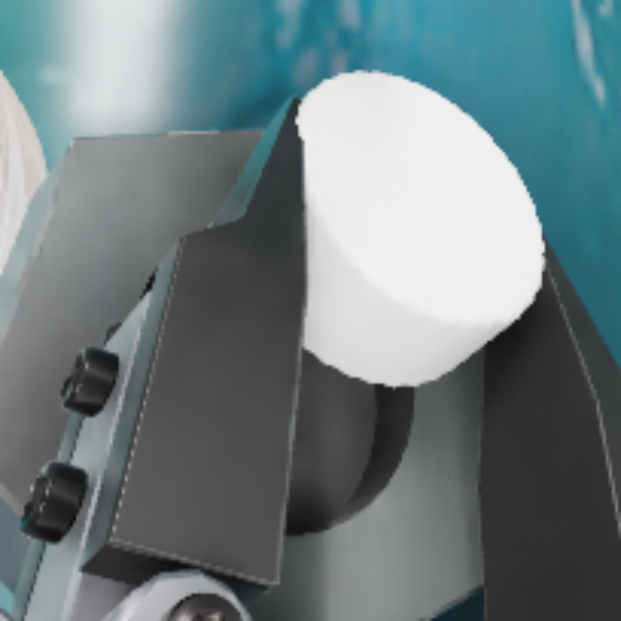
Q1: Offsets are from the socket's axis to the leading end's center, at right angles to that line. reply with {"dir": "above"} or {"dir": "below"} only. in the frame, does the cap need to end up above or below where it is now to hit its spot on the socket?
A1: {"dir": "below"}
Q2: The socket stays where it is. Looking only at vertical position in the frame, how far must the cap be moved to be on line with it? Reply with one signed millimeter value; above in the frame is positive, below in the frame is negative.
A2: -6 mm
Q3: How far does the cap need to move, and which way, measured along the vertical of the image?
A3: 6 mm toward the bottom
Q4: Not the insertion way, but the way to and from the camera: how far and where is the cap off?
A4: 13 mm too far from the camera
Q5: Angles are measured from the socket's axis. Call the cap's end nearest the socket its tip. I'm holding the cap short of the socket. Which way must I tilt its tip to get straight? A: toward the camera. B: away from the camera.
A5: B
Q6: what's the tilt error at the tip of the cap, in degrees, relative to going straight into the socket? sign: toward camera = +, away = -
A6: +5.3°
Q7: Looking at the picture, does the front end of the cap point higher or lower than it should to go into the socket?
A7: lower
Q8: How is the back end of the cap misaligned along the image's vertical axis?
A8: Tilted up
